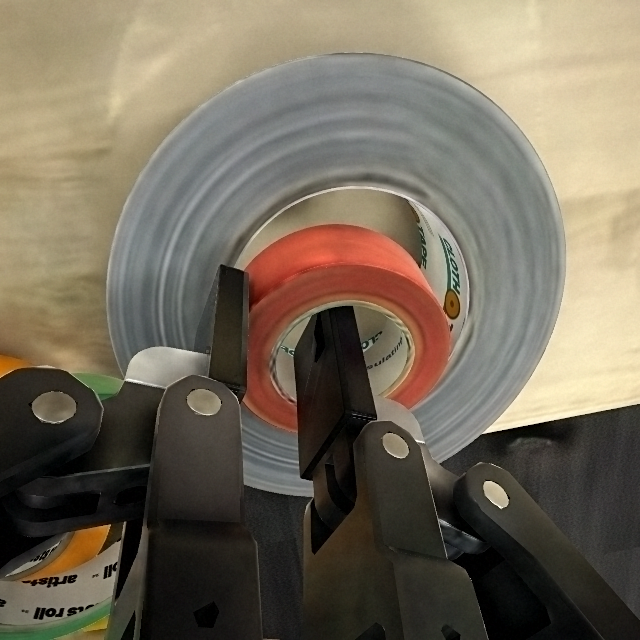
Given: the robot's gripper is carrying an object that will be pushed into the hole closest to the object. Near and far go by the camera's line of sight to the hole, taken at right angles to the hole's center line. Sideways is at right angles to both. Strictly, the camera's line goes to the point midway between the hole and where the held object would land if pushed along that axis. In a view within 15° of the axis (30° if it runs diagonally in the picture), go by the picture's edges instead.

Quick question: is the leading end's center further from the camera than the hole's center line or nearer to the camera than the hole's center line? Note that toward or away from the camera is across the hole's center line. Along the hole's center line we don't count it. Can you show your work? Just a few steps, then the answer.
Leading end at (329, 317), hole at (349, 316)
Gap along the axis ≈ 15.0 mm
Pushed straight in, it lands at (321, 297)
Its miss has a component of 28.4 px nearer to the camera
Scale that way ≈ 3.06 px/mm
Offset = 28.4 / 3.06 = 9.3 mm
Answer: Nearer
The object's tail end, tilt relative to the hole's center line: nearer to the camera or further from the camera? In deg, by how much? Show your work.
Leading end at (329, 317)
10 mm back along its center line: (335, 339)
If it were straight, that would be at (336, 332)
The difference has a component of 6.8 px further from the camera
At about 3.57 px/mm, that's 6.8 / 3.57 = 1.9 mm
Its tail end leans asin(1.9 / 10) = 11° that way, so its leading end points nearer to the camera
Answer: 11° further
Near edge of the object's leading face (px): (286, 233)
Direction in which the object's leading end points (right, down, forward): [-0.12, -0.58, 0.81]
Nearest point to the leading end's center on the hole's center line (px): (360, 336)
